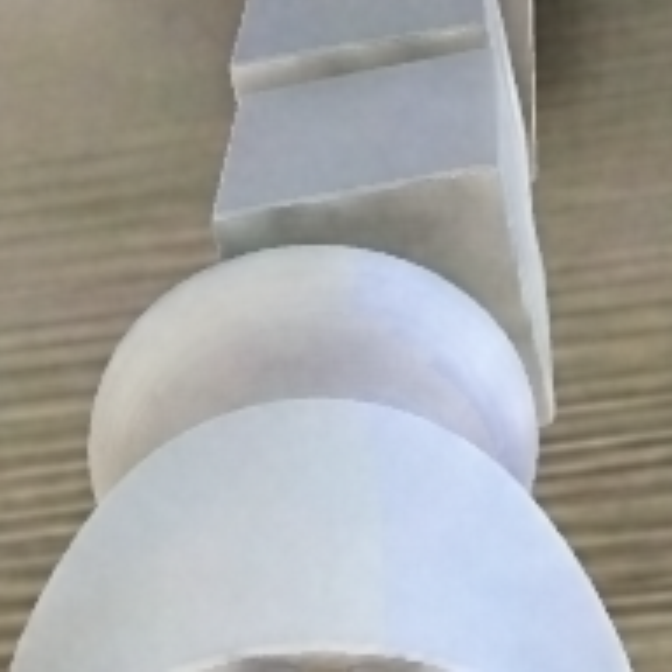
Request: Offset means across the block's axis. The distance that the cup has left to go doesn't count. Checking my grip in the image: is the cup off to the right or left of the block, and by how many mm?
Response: Left, 6.0 mm
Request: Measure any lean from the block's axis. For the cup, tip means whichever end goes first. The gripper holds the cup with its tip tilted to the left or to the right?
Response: The tip is tilted to the left.
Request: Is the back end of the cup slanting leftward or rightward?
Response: It slants rightward.
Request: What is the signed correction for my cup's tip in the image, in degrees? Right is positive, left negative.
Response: 4°
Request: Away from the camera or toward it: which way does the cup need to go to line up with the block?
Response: toward
